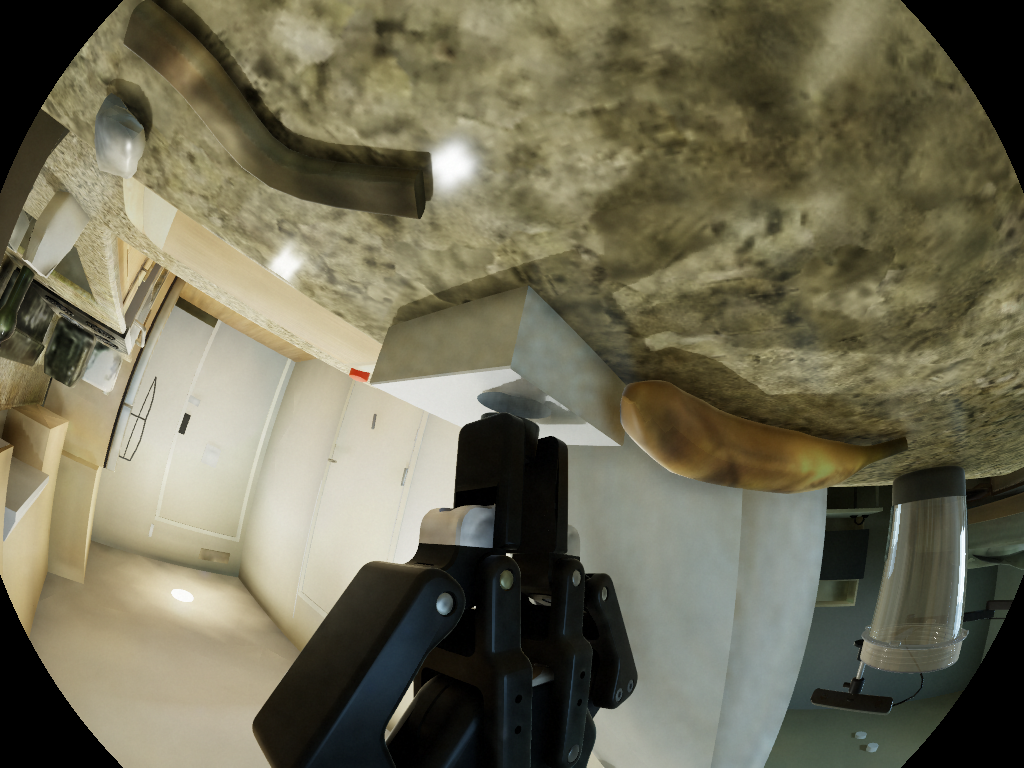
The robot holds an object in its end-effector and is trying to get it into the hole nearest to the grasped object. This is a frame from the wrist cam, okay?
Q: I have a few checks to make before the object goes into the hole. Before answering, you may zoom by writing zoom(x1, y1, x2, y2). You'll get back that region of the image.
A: zoom(450, 350, 580, 480)
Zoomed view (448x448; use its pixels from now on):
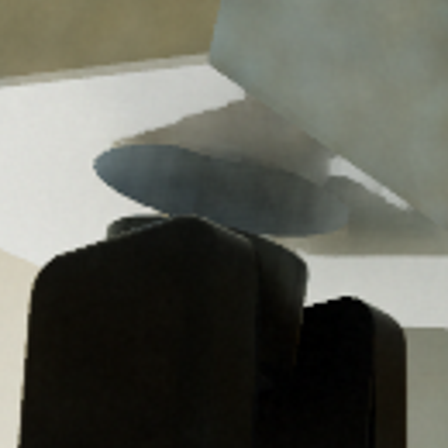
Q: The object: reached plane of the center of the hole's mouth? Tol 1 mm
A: No
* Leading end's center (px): (209, 248)
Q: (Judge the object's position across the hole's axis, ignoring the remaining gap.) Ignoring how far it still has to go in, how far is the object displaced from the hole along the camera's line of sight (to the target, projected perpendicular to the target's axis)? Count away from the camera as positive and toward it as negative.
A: +7.6 mm
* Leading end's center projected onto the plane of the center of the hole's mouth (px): (215, 216)
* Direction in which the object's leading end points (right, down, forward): [0.20, -0.92, 0.34]
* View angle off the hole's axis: 74°
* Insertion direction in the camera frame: [0.20, -0.92, 0.34]
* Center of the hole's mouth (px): (220, 194)
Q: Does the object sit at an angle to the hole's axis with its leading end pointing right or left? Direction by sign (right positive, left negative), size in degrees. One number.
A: 0
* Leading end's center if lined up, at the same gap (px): (213, 228)
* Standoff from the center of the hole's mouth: 3.3 mm
